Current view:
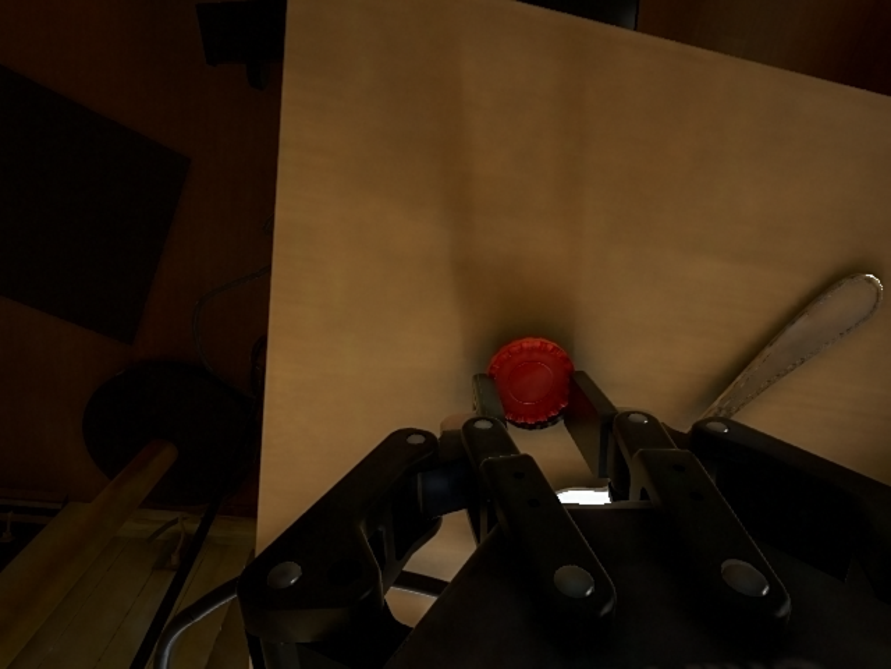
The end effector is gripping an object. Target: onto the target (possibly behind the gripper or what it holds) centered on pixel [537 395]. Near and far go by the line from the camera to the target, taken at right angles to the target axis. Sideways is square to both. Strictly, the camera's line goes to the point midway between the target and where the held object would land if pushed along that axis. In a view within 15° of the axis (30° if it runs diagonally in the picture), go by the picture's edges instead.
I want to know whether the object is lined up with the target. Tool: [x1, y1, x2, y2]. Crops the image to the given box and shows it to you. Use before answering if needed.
[410, 230, 620, 440]
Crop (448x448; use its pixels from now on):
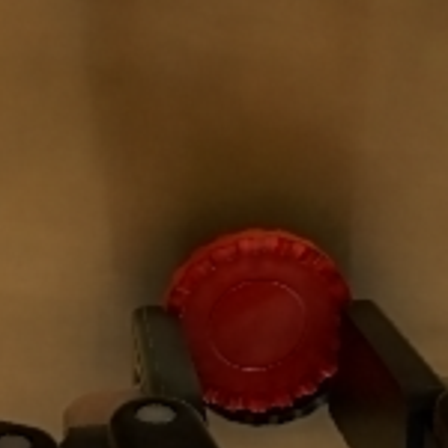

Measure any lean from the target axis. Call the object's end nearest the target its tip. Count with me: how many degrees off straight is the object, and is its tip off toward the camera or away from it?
3.5 degrees, away from the camera.

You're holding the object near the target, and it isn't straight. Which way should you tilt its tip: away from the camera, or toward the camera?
toward

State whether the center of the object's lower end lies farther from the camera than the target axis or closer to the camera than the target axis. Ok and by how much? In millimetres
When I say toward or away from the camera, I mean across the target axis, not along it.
Closer, 10.2 mm

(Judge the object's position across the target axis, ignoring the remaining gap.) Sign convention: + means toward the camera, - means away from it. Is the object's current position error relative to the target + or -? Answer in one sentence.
The error is +.

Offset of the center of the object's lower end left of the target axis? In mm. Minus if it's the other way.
0.0

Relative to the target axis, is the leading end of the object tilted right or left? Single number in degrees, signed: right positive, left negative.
0.1

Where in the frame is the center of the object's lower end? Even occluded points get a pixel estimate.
[252, 315]

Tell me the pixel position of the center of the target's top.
[272, 351]

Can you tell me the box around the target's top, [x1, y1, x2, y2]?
[183, 269, 361, 428]

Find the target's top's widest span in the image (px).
182 px

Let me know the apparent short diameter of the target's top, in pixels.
154 px

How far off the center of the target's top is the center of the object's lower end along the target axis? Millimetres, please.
3.1 mm

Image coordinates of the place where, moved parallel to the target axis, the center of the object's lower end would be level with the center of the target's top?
[248, 307]

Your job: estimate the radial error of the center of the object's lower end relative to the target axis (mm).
10.2 mm
